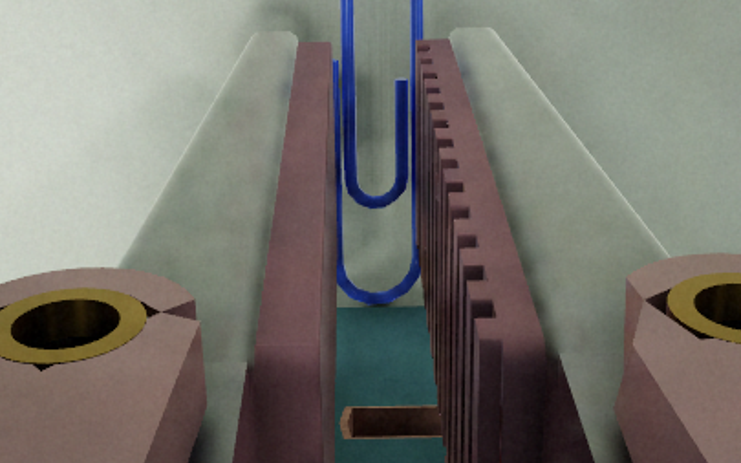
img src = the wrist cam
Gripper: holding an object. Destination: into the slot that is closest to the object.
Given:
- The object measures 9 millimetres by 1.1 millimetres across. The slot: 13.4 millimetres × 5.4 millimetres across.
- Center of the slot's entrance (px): [416, 421]
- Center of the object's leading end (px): [379, 303]
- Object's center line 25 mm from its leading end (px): [374, 42]
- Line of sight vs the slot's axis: 59.8°
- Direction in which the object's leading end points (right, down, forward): [0.02, 0.96, 0.28]
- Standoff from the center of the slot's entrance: 11 mm
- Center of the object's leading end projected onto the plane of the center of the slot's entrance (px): [381, 408]
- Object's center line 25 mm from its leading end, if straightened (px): [374, 45]

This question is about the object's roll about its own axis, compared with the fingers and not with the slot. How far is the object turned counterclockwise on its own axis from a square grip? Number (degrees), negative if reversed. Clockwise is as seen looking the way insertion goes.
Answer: 10.5

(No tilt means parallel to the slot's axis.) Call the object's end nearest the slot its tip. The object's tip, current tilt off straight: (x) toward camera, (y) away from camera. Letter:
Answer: x

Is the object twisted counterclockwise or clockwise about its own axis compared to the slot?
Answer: Counterclockwise

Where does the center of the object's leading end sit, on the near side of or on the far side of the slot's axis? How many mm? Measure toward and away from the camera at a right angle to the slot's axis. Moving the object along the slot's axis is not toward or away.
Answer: Far side, 3 mm
